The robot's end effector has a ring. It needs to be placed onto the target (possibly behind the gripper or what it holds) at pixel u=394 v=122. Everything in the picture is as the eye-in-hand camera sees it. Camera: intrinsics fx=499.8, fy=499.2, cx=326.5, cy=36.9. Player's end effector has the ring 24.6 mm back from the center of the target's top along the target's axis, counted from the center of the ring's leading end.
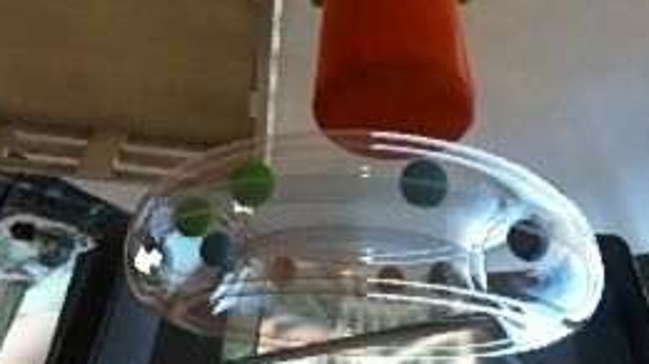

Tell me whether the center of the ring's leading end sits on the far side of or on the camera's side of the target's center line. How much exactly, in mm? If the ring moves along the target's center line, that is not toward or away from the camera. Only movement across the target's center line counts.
4.5 mm to the camera's side
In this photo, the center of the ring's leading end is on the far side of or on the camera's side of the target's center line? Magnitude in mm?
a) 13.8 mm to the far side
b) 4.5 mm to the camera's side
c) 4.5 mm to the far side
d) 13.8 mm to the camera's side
b
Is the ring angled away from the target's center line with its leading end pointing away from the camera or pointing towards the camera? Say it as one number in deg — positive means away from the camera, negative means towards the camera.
-6
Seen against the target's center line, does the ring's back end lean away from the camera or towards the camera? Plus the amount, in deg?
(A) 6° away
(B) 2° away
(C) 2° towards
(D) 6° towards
A
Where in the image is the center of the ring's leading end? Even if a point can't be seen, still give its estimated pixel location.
[357, 210]
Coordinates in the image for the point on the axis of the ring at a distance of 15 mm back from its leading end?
[355, 292]
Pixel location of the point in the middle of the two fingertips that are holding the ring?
[357, 190]
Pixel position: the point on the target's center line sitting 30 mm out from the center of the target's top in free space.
[399, 247]
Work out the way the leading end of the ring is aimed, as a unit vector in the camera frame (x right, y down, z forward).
[0.06, -0.78, 0.62]
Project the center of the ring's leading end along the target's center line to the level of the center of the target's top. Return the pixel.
[358, 111]
